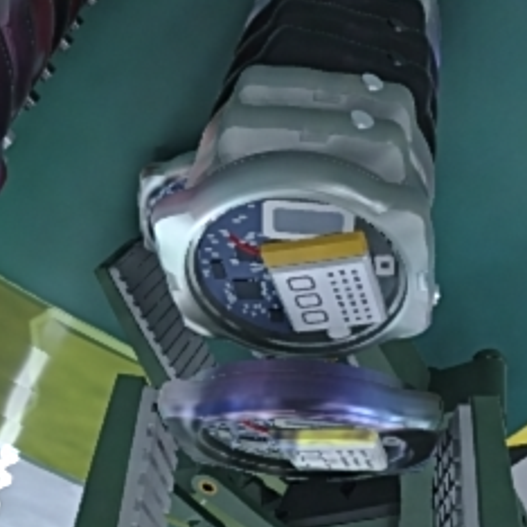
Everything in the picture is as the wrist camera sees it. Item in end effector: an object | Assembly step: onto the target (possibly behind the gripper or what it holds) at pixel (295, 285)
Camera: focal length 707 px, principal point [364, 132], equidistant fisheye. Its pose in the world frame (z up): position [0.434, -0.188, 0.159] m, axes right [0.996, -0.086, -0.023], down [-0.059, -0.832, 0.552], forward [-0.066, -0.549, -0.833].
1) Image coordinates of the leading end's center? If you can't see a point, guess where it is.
[305, 402]
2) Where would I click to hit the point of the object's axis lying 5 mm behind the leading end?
[303, 429]
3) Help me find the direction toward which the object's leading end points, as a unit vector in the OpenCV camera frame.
[0.02, -0.75, 0.67]
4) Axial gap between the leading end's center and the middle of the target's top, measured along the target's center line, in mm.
10.2 mm
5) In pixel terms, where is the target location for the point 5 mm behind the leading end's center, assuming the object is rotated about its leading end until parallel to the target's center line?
[303, 426]
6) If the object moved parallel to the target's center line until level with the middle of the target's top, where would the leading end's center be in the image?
[309, 358]
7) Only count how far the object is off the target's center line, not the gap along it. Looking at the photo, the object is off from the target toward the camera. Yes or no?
No
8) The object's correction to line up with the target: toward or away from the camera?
Toward
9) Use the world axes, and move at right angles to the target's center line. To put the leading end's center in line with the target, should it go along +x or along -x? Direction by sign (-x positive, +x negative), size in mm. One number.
-0.3
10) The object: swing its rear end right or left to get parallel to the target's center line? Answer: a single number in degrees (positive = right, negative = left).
-2
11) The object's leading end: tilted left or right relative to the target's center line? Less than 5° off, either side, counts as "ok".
ok
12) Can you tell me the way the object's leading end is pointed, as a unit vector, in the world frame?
[0.02, 0.25, -0.97]
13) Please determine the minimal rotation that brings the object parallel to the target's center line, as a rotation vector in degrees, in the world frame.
[-15, 1, 0]
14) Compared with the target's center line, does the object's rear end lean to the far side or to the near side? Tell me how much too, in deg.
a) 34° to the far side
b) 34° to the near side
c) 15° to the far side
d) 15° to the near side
c
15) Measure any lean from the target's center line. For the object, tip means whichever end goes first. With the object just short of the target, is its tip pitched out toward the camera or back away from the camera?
Out toward the camera
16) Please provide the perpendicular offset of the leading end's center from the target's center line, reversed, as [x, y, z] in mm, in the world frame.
[0.3, 19.7, 0.0]
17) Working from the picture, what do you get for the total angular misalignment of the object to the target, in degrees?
15°
